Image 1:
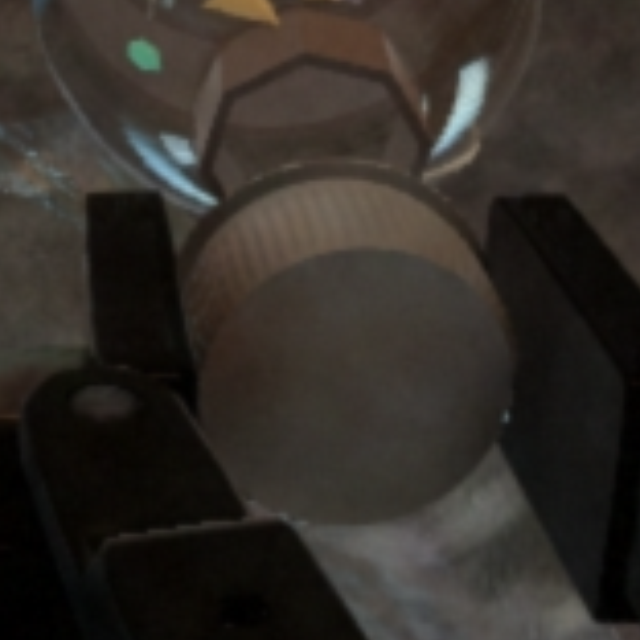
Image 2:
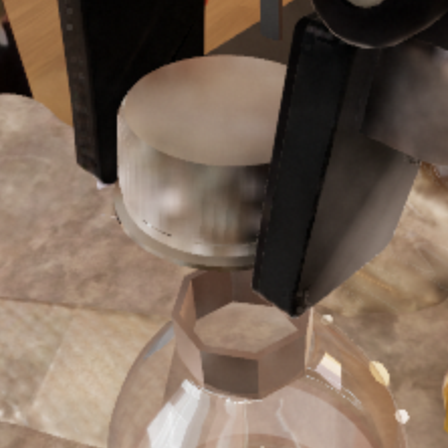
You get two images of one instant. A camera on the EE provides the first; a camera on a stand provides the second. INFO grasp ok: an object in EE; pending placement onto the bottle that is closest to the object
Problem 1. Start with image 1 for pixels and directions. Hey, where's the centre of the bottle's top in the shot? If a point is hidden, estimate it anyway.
[314, 158]
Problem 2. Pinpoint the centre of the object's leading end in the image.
[325, 310]
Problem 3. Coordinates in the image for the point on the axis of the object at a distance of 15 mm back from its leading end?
[354, 388]
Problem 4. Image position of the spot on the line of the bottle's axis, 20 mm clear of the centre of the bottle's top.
[331, 257]
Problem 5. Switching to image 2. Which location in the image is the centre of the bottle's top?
[241, 303]
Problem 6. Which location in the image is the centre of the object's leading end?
[218, 199]
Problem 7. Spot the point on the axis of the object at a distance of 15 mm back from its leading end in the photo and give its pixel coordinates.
[226, 109]
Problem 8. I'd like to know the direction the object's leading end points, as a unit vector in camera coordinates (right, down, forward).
[0.06, 0.70, 0.71]
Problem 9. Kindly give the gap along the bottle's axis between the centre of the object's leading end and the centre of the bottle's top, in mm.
25.1 mm
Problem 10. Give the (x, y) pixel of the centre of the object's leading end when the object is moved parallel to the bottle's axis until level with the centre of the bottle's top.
[227, 310]
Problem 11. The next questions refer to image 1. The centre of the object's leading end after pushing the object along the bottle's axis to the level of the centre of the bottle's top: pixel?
[306, 181]
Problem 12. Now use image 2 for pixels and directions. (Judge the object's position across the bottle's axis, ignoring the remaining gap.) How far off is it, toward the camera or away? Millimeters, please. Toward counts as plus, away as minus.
+1.4 mm
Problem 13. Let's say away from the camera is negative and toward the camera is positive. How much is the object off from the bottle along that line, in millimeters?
+1.4 mm
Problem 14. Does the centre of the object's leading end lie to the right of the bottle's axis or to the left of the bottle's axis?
left
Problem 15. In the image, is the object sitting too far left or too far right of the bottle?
Left
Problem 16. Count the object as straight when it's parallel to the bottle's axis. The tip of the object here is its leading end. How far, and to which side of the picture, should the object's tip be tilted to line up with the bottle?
8° to the right
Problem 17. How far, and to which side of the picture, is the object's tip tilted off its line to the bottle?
8° to the left
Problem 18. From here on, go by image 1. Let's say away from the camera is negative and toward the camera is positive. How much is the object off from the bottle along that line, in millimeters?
-2.5 mm
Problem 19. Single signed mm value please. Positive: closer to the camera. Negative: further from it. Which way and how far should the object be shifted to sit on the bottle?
2.5
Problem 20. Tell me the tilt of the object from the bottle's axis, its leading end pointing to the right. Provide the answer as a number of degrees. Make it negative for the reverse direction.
-6
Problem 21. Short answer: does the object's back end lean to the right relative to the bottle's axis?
yes
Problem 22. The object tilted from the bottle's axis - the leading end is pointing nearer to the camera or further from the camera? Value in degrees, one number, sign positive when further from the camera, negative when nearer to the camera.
6
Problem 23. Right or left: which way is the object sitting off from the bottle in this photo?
left
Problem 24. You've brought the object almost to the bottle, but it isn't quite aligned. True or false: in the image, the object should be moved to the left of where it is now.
False
